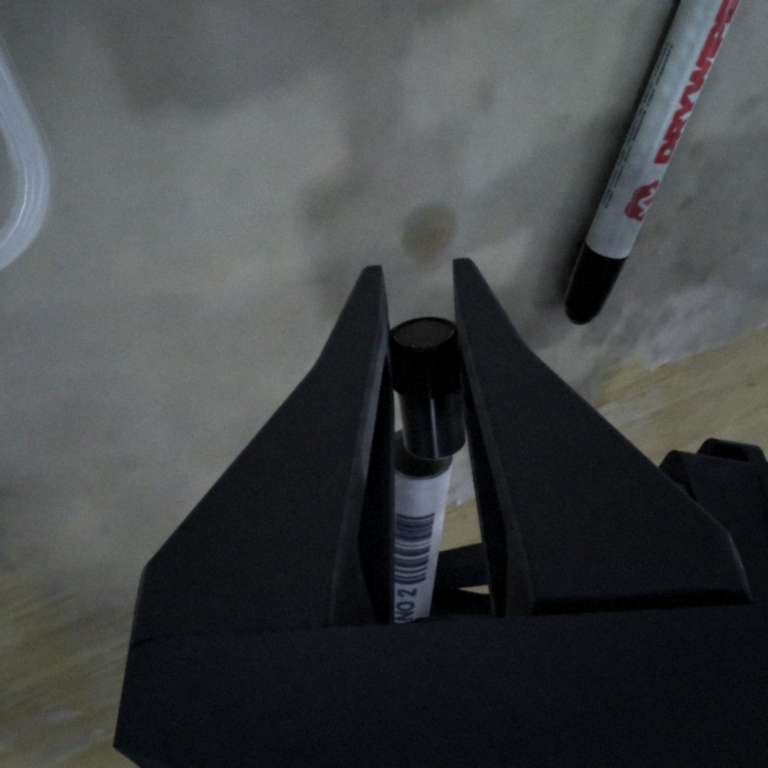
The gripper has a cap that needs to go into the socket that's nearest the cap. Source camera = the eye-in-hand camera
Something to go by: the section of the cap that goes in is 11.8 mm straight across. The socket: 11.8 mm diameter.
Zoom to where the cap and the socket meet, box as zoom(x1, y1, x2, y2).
zoom(290, 300, 510, 520)
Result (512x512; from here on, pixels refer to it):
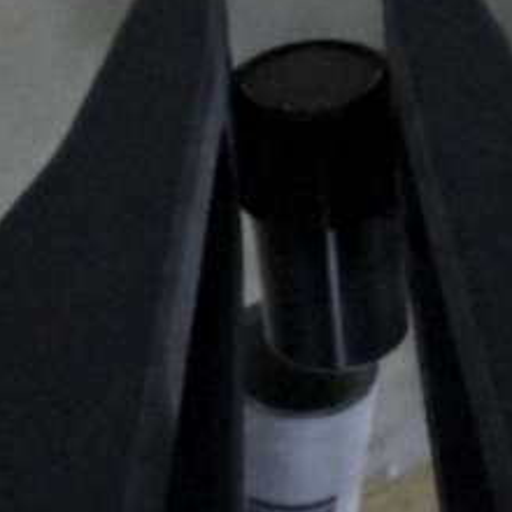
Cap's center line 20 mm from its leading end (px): [315, 118]
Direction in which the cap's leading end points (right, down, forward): [0.12, 0.85, 0.52]
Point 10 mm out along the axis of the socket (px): [305, 272]
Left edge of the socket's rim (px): [224, 346]
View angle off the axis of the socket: 42°
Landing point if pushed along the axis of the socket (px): [333, 372]
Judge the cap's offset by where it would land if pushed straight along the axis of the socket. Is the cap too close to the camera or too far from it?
Too close
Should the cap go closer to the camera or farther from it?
Farther
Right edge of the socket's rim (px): [368, 364]
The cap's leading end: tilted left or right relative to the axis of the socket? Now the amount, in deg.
Right, 11°
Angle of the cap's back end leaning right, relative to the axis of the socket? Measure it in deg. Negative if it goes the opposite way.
-11
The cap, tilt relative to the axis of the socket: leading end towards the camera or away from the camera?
Towards
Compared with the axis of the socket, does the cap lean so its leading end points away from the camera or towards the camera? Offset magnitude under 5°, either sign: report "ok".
Towards
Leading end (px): [338, 331]
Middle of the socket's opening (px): [296, 355]
